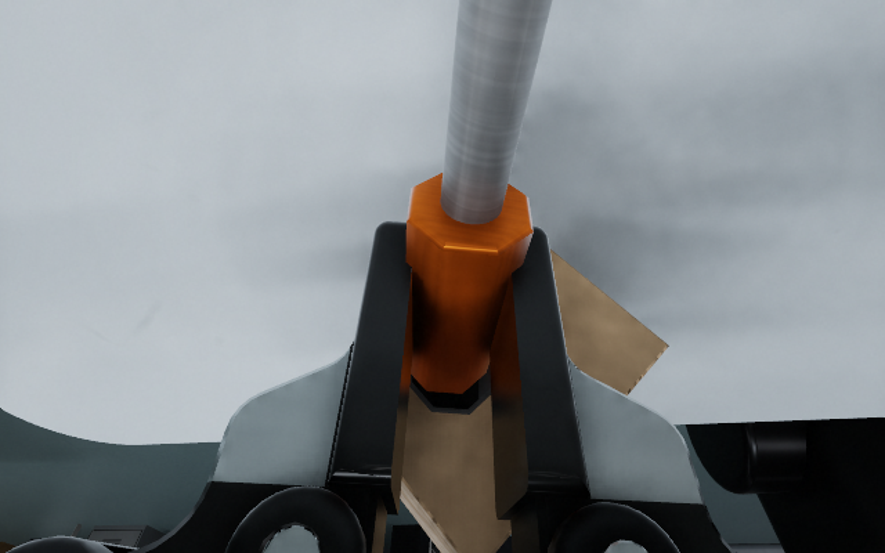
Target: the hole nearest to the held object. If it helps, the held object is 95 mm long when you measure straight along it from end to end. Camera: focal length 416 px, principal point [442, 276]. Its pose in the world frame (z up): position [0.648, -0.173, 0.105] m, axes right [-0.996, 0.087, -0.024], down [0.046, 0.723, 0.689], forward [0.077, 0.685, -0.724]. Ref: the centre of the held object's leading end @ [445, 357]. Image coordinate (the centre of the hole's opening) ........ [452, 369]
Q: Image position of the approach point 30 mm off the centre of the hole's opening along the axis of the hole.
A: [471, 301]

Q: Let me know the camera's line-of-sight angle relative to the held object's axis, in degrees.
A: 30

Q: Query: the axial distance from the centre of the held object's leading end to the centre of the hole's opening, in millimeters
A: 9.9

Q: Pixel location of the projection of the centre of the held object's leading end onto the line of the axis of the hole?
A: [457, 351]

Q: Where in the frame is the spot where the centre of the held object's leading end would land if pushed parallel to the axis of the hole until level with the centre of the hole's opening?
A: [441, 374]

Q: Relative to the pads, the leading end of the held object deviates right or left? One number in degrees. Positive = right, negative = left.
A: -2

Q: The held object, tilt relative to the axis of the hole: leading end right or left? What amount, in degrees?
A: 2 degrees right

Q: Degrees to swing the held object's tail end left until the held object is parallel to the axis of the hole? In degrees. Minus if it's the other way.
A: -2

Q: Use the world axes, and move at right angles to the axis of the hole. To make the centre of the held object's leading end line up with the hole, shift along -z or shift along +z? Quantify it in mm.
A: 1.5 mm -z

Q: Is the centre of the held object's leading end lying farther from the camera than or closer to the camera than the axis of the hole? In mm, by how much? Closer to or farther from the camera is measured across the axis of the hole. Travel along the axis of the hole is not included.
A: 2.0 mm closer

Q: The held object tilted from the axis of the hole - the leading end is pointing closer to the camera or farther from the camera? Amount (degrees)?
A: 6 degrees closer

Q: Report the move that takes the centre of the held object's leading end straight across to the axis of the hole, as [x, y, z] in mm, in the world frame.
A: [-2.4, 0.1, -1.5]

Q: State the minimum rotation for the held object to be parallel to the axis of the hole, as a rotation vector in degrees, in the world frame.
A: [-6, 1, -1]
